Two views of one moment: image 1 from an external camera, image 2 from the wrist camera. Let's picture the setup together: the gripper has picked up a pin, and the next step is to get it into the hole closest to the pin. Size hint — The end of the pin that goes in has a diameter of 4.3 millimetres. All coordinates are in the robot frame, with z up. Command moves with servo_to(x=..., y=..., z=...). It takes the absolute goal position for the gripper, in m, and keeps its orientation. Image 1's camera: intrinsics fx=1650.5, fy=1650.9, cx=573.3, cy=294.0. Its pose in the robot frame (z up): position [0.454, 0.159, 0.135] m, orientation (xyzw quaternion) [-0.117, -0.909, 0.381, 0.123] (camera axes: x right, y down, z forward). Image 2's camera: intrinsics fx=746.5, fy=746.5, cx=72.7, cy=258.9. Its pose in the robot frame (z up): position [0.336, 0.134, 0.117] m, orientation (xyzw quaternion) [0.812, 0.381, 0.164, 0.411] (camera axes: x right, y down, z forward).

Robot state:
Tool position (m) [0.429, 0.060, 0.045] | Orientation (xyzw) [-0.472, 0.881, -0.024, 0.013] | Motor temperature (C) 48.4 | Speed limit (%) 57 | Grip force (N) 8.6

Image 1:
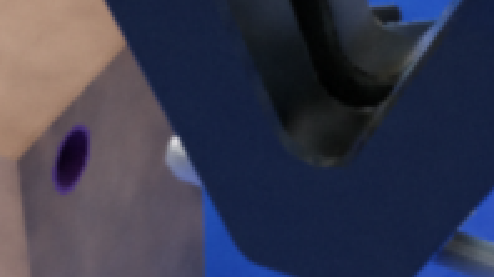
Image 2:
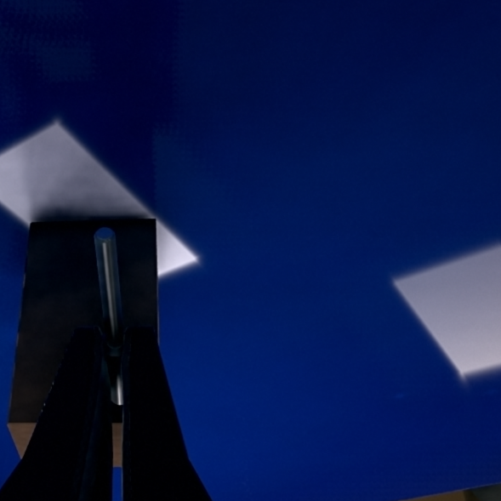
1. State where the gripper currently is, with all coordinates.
[0.429, 0.060, 0.045]
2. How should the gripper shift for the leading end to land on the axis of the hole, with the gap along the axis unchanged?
servo_to(x=0.429, y=0.060, z=0.040)
